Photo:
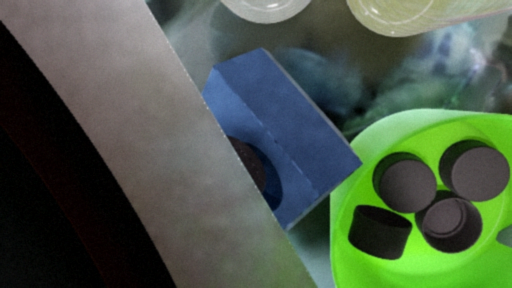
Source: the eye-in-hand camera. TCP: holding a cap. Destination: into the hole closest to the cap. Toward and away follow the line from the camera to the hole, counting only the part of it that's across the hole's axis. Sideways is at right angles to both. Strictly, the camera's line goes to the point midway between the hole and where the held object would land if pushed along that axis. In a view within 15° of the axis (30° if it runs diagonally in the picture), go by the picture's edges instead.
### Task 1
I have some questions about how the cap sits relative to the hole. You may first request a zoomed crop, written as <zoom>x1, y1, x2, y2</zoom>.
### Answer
<zoom>140, 60, 340, 260</zoom>
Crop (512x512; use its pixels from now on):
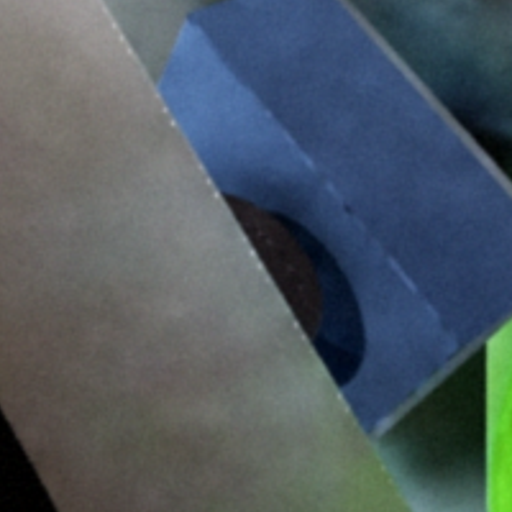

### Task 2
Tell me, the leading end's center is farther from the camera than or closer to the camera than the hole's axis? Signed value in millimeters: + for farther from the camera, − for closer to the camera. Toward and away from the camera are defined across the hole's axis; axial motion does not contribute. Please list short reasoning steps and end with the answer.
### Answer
Leading end at (237, 276), hole at (290, 300)
Gap along the axis ≈ 6.3 mm
Pushed straight in, it lands at (264, 260)
Its miss has a component of 1.9 px farther from the camera
Scale that way ≈ 3.26 px/mm
Offset = 1.9 / 3.26 = 0.6 mm
Final answer: 0.6

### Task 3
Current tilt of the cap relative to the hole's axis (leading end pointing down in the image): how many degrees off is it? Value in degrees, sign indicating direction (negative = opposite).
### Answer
-11

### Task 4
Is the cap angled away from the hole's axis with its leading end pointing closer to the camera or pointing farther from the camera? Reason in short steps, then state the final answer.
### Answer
Leading end at (237, 276)
10 mm back along its center line: (204, 309)
If it were straight, that would be at (193, 302)
The difference has a component of 4.8 px closer to the camera
At about 3.09 px/mm, that's 4.8 / 3.09 = 1.6 mm
Its tail end leans asin(1.6 / 10) = 9° that way, so its leading end points farther from the camera
Final answer: Farther
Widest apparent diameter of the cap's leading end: 197 px
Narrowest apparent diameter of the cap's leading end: 130 px
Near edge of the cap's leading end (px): (295, 235)
